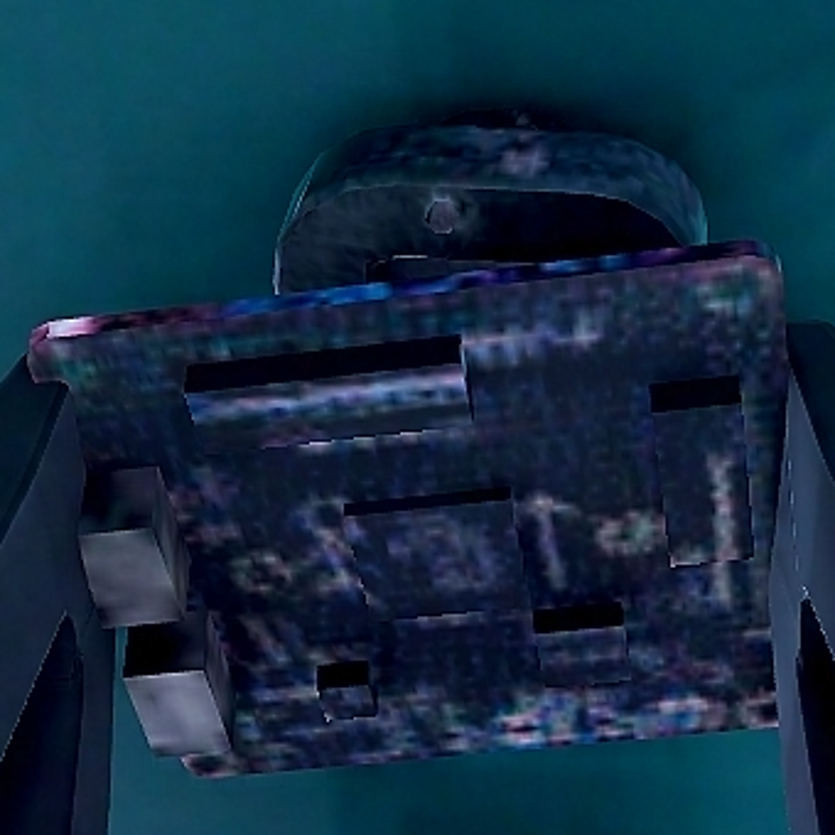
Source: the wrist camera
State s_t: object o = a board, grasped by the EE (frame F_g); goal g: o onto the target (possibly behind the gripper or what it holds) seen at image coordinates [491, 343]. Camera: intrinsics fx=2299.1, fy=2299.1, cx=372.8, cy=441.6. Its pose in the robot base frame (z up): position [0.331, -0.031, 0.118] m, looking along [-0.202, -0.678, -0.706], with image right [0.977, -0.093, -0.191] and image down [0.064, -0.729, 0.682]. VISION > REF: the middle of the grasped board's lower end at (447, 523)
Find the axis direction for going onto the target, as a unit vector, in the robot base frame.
[0.00, 0.00, -1.00]
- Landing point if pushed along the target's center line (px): (490, 345)
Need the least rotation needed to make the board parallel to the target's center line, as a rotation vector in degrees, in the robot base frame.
[-3, -10, 0]
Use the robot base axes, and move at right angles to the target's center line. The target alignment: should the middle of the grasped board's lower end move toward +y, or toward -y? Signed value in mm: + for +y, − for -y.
+0.1
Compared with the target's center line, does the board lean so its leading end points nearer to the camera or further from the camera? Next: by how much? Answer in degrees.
0.8° nearer
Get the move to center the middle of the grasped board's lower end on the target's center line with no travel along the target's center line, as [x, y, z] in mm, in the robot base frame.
[0.1, 0.1, 0.0]
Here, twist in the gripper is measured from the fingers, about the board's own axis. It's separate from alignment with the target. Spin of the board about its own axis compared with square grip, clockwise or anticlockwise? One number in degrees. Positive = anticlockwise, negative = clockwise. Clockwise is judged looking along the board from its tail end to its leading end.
+6.5
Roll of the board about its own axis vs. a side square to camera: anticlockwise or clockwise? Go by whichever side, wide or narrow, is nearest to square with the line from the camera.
Anticlockwise
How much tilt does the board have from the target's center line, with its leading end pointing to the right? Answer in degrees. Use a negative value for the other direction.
-10.4
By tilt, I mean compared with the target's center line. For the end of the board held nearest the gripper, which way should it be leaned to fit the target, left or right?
left
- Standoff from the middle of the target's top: 15.2 mm
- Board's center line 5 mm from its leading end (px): (448, 592)
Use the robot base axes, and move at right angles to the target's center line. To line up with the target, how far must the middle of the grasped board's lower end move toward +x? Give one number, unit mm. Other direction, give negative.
+0.1
